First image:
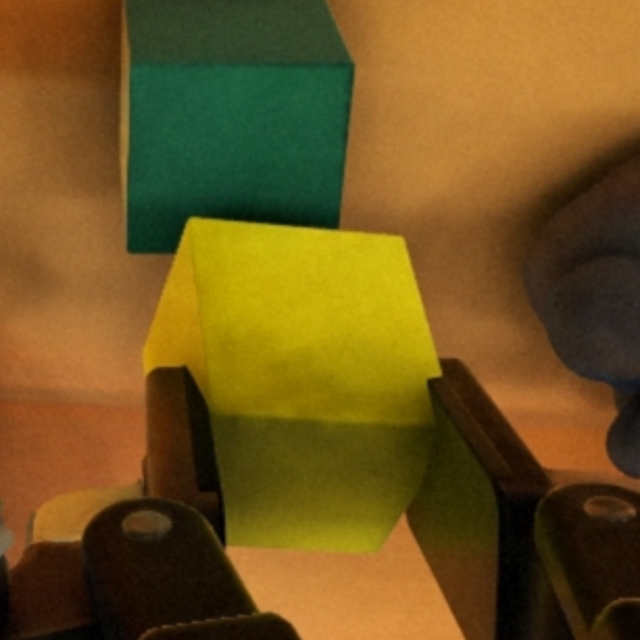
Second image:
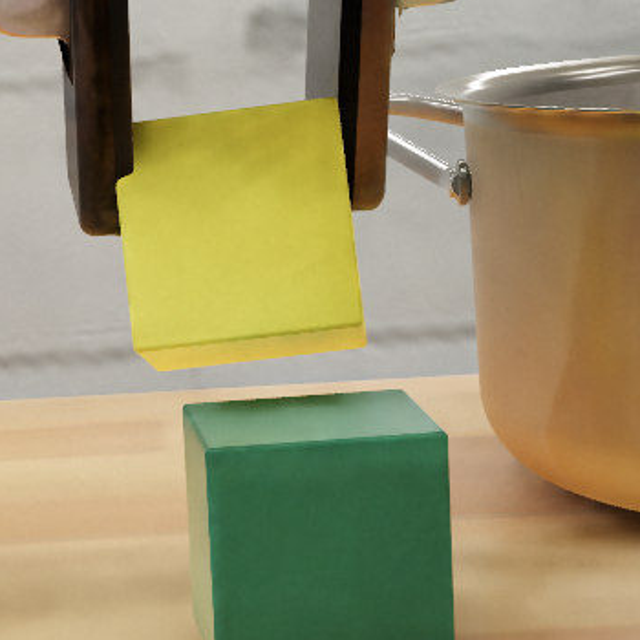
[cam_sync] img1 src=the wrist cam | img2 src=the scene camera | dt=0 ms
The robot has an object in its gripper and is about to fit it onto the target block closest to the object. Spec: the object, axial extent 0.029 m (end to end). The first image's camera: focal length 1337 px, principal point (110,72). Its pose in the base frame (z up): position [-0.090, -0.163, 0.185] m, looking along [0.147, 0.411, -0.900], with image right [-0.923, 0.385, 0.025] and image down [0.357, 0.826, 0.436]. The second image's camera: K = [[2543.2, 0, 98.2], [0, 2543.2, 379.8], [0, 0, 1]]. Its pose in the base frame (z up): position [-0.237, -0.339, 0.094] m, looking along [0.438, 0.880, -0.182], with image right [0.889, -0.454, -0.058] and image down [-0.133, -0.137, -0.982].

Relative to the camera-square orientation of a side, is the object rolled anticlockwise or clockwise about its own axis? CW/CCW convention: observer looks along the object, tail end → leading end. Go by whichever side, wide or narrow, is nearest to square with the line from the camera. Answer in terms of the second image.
clockwise
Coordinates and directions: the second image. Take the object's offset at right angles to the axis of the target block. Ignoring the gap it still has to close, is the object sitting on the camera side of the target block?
No
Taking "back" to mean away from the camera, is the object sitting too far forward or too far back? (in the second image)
too far back
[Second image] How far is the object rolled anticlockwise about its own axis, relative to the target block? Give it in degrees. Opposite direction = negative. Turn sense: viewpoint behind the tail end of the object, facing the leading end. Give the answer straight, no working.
-9.5
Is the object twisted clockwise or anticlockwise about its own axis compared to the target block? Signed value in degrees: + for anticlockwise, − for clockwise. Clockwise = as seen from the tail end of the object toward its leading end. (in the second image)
-9.5
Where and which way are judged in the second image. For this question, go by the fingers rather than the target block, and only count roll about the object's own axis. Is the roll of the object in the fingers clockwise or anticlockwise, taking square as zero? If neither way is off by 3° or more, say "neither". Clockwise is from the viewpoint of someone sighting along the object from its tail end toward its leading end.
clockwise
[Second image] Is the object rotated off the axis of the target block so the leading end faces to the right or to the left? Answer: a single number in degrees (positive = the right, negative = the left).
3.8
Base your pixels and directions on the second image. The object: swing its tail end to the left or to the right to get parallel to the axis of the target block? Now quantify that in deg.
3.8° right
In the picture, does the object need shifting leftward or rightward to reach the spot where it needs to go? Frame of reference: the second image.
It needs shifting rightward.
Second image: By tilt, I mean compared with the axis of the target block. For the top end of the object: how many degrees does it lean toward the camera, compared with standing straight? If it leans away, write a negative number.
-15.8°
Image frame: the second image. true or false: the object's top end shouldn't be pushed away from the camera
true
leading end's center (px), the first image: (267,294)
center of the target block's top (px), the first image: (237,163)
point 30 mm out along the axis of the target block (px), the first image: (267,295)
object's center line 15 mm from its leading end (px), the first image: (284,388)
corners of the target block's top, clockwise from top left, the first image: (129,62), (358,63), (338,256), (124,257)
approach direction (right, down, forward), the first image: [-0.03, -0.44, 0.90]
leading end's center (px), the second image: (255,350)
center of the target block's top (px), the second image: (309,416)
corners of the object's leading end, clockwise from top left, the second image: (133,352), (363,325), (368,347), (156,372)
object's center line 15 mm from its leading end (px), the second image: (242,236)
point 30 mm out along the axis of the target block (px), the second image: (299,176)
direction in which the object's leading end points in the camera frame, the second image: [0.10, 0.99, -0.10]
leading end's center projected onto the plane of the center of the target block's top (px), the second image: (257,394)
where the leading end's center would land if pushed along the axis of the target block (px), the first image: (262,270)
